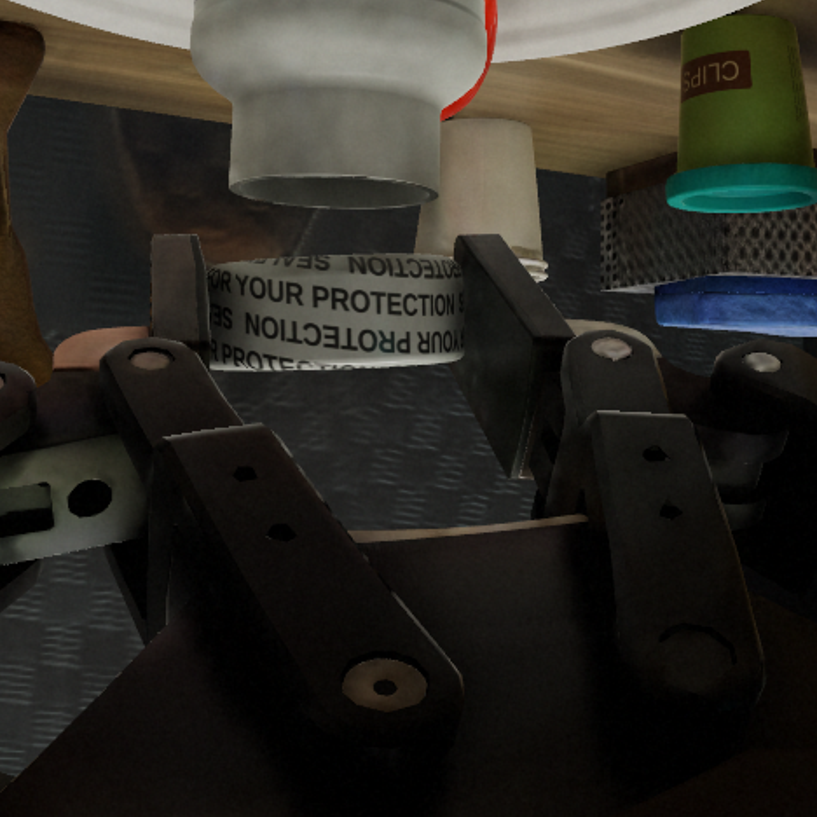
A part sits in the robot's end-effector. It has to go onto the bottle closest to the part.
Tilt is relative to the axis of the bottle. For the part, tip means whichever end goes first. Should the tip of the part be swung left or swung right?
It should be swung right.
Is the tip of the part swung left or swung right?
It's swung left.
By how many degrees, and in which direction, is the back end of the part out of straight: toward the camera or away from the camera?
1.8°, away from the camera
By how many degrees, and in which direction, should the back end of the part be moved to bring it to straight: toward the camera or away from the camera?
1.8°, toward the camera
